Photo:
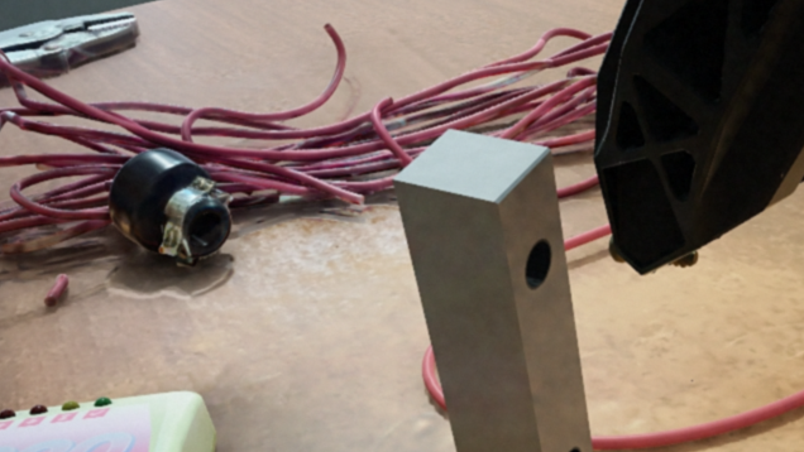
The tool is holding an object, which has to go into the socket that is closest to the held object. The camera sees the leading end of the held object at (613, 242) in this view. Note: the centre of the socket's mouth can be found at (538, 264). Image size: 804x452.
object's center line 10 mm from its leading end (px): (674, 254)
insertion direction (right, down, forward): [-0.83, -0.20, 0.52]
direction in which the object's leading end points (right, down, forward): [-0.82, -0.17, 0.55]
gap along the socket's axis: 11.7 mm
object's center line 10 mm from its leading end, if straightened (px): (674, 256)
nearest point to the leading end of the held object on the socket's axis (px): (605, 281)
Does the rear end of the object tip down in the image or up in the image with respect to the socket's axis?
up
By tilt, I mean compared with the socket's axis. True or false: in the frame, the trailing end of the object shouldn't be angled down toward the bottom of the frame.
False
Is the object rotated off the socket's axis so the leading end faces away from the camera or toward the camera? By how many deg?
away, 2°
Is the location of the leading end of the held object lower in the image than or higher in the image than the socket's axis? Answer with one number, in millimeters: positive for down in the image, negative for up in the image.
-5.9
